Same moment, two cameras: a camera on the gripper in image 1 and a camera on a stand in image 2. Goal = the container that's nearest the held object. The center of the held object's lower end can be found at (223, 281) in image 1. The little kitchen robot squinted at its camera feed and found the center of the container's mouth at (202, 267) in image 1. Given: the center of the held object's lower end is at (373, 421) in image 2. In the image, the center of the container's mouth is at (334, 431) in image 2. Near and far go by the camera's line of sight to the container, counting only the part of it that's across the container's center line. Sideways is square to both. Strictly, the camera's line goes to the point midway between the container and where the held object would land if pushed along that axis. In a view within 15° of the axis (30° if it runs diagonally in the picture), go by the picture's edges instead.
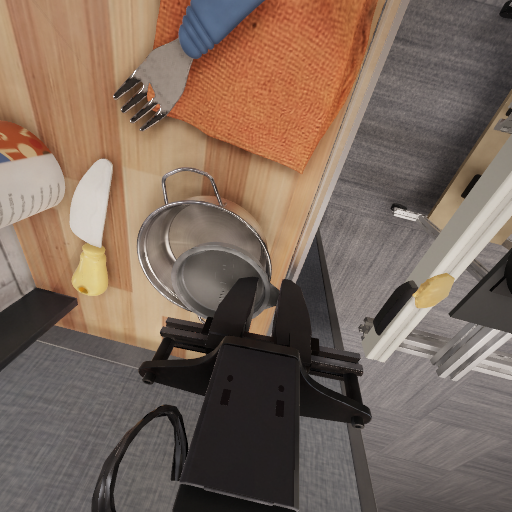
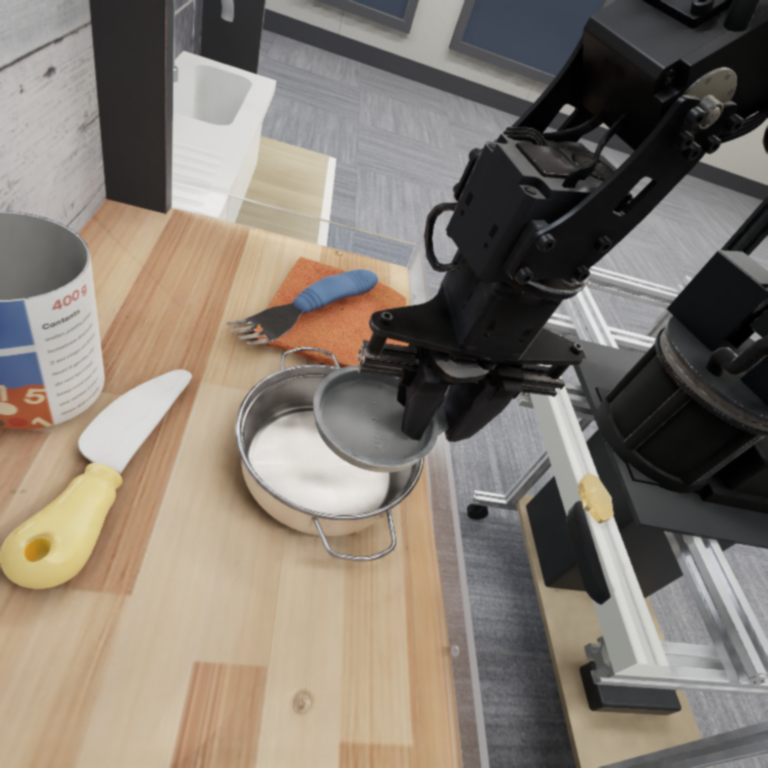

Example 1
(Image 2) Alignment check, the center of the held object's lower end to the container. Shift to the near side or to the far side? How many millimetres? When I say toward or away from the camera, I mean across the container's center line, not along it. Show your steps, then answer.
Image 2: leading end at (373, 421), container at (334, 431)
Image 1: leading end at (223, 281), container at (202, 267)
Let g be the gap along the axis, d the offset away from image 2's camera, and s the offset to the right in image 2
s ≈ 16.3 mm
In image 2 it looks 11.4 mm out along the axis: 0.64 g + 0.76 d - 0.04 s = 11.4
In image 1 it looks 1.9 mm out along the axis: 0.64 g - 0.77 d - 0.02 s = 1.9
Solving: g = 11.2 mm, d = 6.4 mm
Final answer: 6.4 mm to the near side
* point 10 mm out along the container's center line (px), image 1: (198, 275)
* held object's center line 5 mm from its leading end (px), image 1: (221, 285)
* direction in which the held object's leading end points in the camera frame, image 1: [0.14, -0.52, 0.84]
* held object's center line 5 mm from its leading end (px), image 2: (376, 415)
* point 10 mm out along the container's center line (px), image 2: (339, 419)
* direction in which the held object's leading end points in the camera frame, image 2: [-0.29, 0.67, 0.68]
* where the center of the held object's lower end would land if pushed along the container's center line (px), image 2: (367, 435)
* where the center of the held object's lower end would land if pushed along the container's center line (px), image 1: (227, 271)
